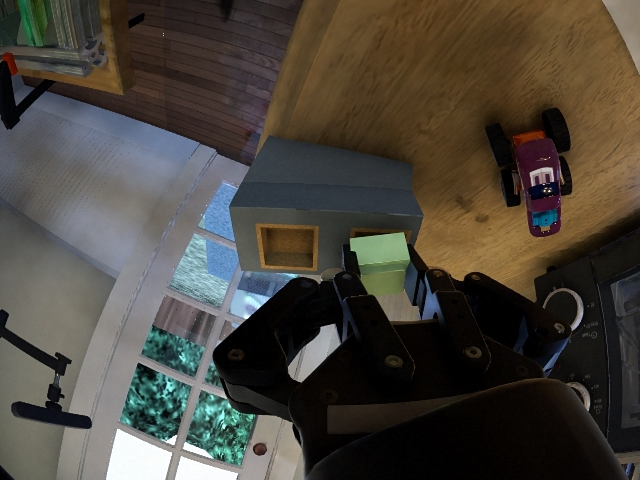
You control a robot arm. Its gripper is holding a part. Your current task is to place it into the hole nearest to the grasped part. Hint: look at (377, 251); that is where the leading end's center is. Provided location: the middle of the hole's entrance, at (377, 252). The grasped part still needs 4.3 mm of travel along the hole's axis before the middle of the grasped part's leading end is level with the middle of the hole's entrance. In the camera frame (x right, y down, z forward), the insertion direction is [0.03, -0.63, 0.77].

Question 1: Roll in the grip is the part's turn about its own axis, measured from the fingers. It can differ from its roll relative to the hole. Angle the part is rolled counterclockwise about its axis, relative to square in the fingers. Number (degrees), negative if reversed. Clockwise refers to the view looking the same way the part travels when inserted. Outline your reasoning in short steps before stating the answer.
Across its leading end, its midline runs from (352, 254) to (402, 248)
Square in the fingers, that would run from (352, 251) to (402, 251)
So it's rolled about 9° counterclockwise
Answer: +9

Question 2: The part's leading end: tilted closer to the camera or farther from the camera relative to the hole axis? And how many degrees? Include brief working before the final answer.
If it were straight, the part would be seen about 43° from end-on
It's seen about 53° from end-on
Its tail end leans 53 - 43 = 10° farther from the camera, so its leading end points closer to the camera
Answer: Closer, 10°

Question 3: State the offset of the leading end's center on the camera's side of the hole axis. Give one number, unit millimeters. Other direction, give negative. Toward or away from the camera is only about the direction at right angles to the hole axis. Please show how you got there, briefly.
Leading end at (377, 251), hole at (377, 252)
Gap along the axis ≈ 4.3 mm
Pushed straight in, it lands at (376, 246)
Its miss has a component of 5.6 px closer to the camera
Scale that way ≈ 1.16 px/mm
Offset = 5.6 / 1.16 = 4.8 mm
Answer: +4.8

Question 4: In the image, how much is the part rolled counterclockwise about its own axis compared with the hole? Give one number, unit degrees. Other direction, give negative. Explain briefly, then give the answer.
Across its leading end, its midline runs from (352, 254) to (402, 248)
Matched to the hole, that would run from (352, 250) to (401, 251)
So it's rolled about 12° counterclockwise
Answer: +12
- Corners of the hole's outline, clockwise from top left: (355, 231), (407, 233), (396, 270), (349, 269)
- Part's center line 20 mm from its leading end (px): (381, 279)
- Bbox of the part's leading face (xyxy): [349, 231, 403, 268]
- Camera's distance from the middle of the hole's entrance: 18.0 cm
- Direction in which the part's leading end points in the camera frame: [0.01, -0.77, 0.64]
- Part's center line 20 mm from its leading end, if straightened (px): (381, 275)
